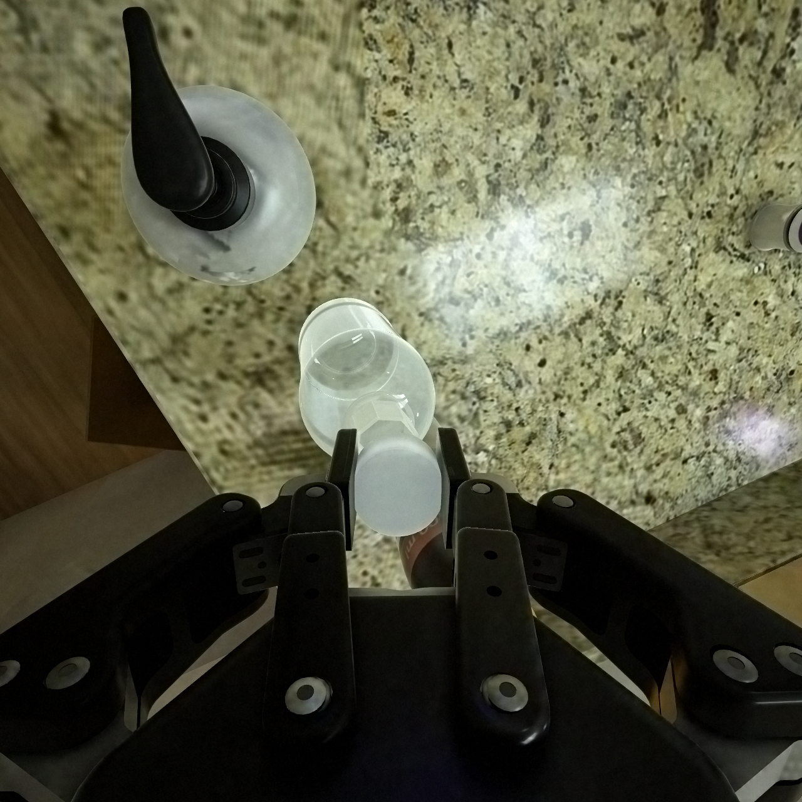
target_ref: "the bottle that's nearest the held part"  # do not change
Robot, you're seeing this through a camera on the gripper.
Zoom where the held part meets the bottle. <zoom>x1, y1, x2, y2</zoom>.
<zoom>290, 360, 450, 520</zoom>
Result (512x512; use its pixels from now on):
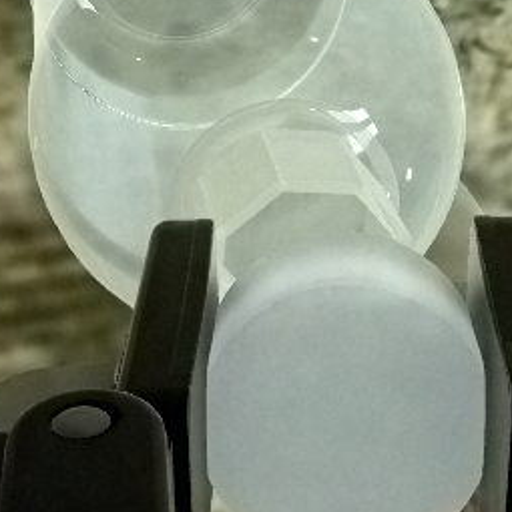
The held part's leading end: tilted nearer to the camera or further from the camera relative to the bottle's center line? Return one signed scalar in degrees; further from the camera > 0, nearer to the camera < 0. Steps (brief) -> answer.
If it were straight, the held part would be seen about 31° from end-on
It's seen about 19° from end-on
Its back end leans 31 - 19 = 12° nearer to the camera, so its leading end points further from the camera
Final answer: 12
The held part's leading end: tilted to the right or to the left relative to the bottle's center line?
Right
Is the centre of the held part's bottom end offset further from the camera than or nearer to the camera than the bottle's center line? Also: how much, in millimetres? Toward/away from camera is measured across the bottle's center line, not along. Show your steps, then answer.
Leading end at (342, 364), bottle at (310, 274)
Gap along the axis ≈ 9.6 mm
Pushed straight on, it lands at (325, 322)
Its miss has a component of 50.2 px further from the camera
Scale that way ≈ 8.01 px/mm
Offset = 50.2 / 8.01 = 6.3 mm
Final answer: 6.3 mm further
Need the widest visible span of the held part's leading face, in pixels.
275
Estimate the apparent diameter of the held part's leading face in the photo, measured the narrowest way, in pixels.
262
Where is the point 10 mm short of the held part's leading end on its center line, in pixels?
(344, 397)
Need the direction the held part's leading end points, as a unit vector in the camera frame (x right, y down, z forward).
[-0.03, -0.18, 0.98]
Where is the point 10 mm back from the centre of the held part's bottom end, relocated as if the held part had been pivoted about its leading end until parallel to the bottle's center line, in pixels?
(361, 413)
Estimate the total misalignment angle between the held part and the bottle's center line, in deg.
14
